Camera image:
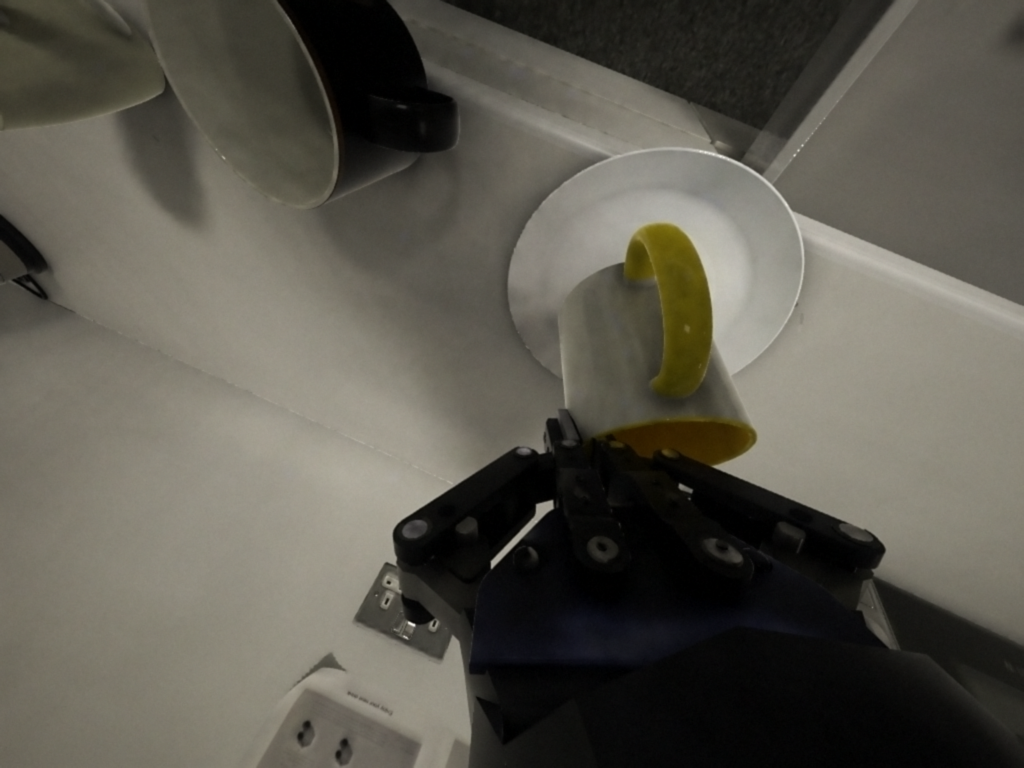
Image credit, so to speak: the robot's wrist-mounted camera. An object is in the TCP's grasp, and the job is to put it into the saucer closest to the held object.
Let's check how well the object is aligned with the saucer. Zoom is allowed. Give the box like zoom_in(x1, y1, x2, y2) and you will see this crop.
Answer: zoom_in(340, 10, 900, 570)
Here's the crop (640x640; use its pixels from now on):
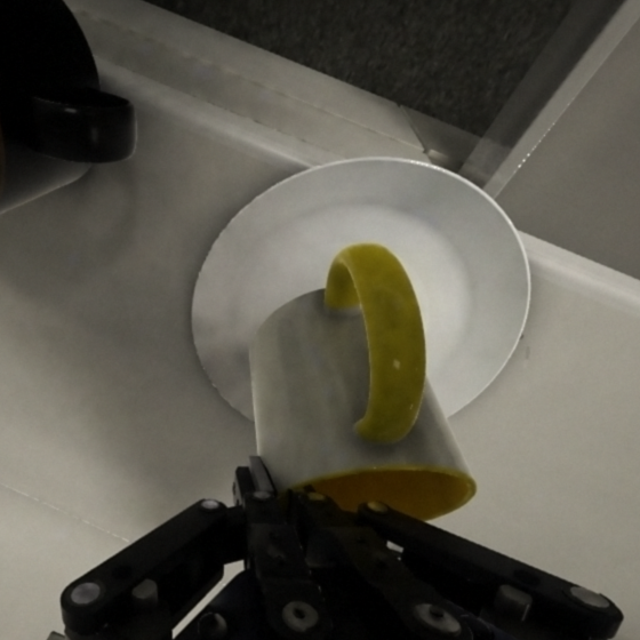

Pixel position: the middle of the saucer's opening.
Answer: x=330, y=340

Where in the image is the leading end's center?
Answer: x=320, y=345

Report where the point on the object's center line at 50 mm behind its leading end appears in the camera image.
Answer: x=338, y=419

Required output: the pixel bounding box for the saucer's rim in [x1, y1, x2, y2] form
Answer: [194, 163, 522, 441]

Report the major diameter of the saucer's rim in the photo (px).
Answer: 331 px

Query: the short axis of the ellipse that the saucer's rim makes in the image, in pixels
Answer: 272 px

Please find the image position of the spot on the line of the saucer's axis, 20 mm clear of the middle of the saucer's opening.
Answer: x=328, y=358

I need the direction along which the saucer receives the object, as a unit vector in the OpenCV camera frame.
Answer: [0.32, -0.68, 0.66]

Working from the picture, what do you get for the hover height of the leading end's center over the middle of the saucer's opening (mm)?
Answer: 28.1 mm

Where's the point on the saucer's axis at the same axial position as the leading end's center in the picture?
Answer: x=327, y=366

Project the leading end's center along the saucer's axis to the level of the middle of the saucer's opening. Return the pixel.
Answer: x=324, y=320

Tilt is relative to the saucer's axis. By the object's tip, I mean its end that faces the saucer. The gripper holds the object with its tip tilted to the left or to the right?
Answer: The tip is tilted to the left.

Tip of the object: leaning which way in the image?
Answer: Left

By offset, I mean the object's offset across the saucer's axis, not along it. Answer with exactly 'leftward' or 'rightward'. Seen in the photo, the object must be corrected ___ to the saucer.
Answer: rightward

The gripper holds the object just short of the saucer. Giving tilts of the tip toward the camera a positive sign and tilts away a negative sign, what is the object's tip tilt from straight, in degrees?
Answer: +15°

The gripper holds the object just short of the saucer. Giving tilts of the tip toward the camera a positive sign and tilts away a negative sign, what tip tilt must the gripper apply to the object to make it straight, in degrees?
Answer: -15°

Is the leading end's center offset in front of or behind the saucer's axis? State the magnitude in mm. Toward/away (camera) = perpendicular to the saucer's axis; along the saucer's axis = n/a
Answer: In front, 13.5 mm

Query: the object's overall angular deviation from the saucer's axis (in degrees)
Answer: 22 deg
